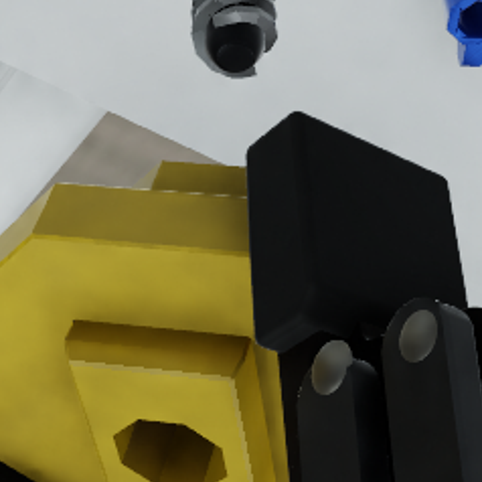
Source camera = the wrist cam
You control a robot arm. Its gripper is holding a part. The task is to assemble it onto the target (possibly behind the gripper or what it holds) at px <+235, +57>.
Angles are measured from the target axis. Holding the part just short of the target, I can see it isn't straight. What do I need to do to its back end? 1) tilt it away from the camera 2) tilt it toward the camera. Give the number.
1
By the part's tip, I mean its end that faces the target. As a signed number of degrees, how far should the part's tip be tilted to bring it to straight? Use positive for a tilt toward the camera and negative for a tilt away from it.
+3.8°
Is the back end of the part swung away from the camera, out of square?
No
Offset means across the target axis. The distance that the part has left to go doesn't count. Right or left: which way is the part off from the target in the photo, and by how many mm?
Left, 0.8 mm
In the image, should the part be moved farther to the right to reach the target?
Yes
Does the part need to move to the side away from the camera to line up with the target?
No
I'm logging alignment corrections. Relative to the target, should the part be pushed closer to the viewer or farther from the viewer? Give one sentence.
It should be pushed closer to the viewer.
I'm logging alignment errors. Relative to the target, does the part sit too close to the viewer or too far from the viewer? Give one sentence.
It sits too far from the viewer.
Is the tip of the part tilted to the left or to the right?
The tip is tilted to the right.
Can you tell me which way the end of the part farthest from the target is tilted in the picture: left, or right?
Left
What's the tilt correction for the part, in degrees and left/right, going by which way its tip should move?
14.6° left
